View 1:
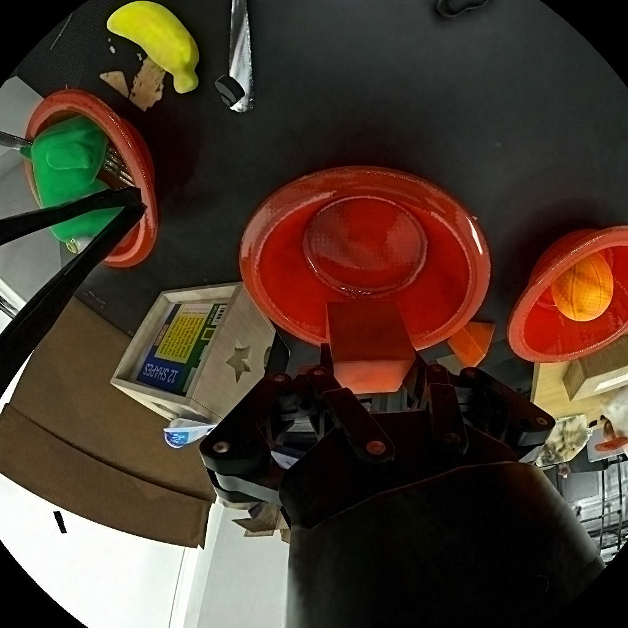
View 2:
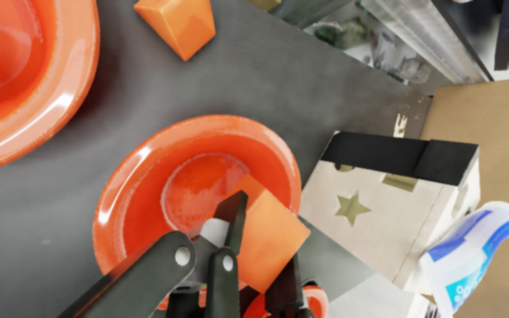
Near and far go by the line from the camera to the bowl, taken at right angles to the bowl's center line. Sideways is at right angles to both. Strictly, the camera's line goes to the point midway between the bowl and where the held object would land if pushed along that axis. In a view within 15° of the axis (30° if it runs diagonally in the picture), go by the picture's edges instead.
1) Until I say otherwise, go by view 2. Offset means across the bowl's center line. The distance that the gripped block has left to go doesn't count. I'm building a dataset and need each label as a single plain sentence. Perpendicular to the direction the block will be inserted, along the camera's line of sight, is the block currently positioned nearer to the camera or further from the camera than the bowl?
It is positioned nearer to the camera.
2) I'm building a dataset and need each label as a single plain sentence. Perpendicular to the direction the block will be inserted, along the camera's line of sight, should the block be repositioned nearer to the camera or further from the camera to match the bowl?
It should be repositioned further from the camera.
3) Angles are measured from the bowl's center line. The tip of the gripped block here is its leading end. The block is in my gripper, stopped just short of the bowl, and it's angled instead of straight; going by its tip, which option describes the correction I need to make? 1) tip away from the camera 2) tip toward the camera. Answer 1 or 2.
2
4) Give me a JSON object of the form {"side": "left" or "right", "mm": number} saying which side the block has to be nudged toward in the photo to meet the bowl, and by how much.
{"side": "left", "mm": 14.9}
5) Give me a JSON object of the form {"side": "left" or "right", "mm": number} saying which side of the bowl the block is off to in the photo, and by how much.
{"side": "right", "mm": 14.9}
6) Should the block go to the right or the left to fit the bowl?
It should go to the left.
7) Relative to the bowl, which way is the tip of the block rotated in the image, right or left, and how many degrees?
Right, 3 degrees
